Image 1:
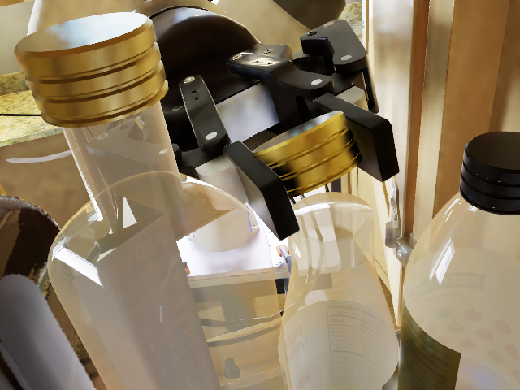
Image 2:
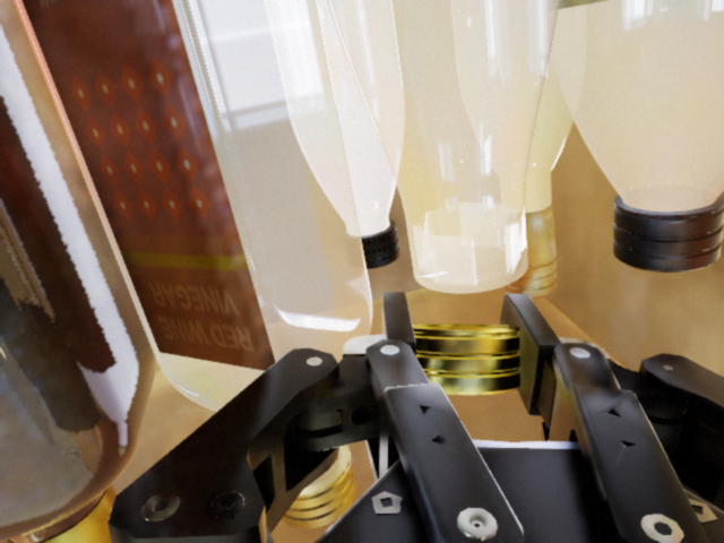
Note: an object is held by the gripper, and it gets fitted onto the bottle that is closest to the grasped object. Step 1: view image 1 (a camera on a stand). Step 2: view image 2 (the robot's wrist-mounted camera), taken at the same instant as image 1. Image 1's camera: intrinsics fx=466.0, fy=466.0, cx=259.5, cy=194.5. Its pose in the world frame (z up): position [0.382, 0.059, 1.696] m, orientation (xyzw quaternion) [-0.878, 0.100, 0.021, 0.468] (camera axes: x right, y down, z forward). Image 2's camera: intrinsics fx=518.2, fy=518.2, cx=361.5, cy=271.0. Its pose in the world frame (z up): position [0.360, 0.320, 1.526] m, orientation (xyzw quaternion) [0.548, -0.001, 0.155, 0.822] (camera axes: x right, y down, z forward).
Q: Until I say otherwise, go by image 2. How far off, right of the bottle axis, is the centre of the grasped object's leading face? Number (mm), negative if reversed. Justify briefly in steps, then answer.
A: Leading end at (460, 326), bottle at (469, 267)
Gap along the axis ≈ 18.9 mm
Pushed straight on, it lands at (454, 269)
Its miss has a component of 15.4 px left
Scale that way ≈ 3.54 px/mm
Offset = 15.4 / 3.54 = 4.4 mm
Answer: -4.4

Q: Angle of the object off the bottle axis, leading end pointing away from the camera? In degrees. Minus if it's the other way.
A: 28

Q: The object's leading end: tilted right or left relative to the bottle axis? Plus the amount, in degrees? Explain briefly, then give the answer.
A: Leading end at (460, 326)
10 mm back along its center line: (461, 359)
If it were straight, that would be at (463, 353)
The difference has a component of 2.9 px left
At about 3.32 px/mm, that's 2.9 / 3.32 = 0.9 mm
Its rear end leans asin(0.9 / 10) = 5° that way, so its leading end points right
Answer: 5° right

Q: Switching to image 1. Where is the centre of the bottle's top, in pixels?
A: (329, 216)

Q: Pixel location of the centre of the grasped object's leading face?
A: (316, 177)

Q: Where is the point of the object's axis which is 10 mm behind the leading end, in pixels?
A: (304, 151)

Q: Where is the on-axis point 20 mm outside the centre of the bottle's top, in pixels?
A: (327, 171)

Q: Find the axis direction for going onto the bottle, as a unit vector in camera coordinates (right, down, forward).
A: [0.13, 0.82, 0.56]

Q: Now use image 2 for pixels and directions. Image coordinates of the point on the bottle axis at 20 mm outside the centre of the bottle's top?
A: (475, 327)

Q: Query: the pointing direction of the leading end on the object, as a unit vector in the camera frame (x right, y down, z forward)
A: [0.00, -1.00, 0.05]

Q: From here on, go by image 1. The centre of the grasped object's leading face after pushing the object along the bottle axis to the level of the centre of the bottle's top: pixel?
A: (319, 220)

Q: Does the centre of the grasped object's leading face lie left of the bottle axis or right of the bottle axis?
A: Left
